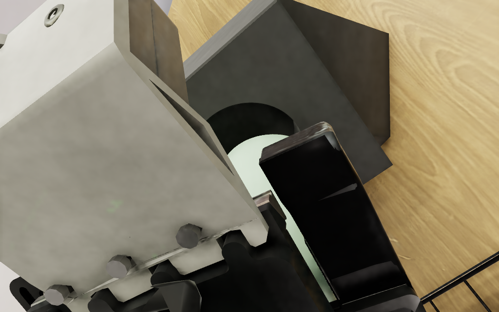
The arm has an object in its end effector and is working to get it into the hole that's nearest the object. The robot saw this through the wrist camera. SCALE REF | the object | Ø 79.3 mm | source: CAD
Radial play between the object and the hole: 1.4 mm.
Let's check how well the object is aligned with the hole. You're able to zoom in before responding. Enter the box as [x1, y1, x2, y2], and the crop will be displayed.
[150, 0, 450, 300]
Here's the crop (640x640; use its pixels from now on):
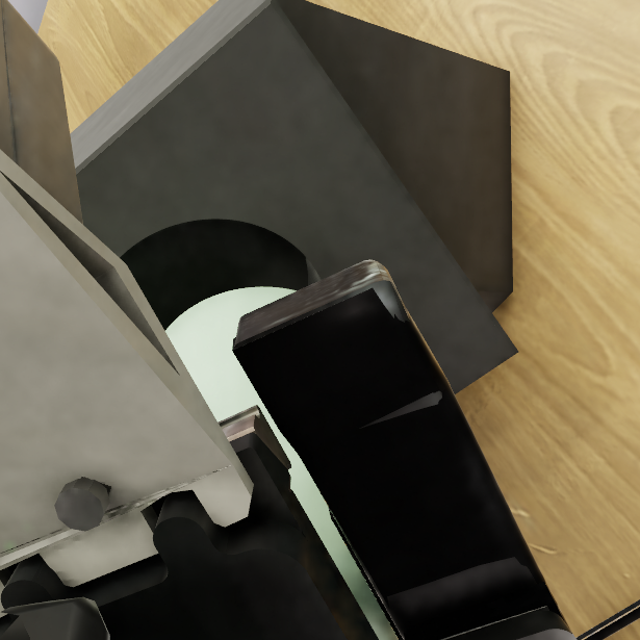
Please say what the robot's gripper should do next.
Swing the object's back end 8.3° right, pivoting on its leading end. Move the object 11.5 mm left and 21.9 mm towards the camera. Then push it straight in.
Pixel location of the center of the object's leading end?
(261, 388)
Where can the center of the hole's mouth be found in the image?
(210, 333)
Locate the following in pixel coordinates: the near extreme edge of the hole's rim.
(178, 223)
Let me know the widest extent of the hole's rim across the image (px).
241 px
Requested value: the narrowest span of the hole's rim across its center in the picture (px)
208 px
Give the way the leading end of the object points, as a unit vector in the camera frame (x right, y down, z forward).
[0.02, -0.51, 0.86]
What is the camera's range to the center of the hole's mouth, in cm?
24.6 cm
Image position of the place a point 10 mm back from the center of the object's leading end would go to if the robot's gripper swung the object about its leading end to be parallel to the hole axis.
(267, 405)
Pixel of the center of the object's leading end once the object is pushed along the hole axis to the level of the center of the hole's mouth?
(257, 375)
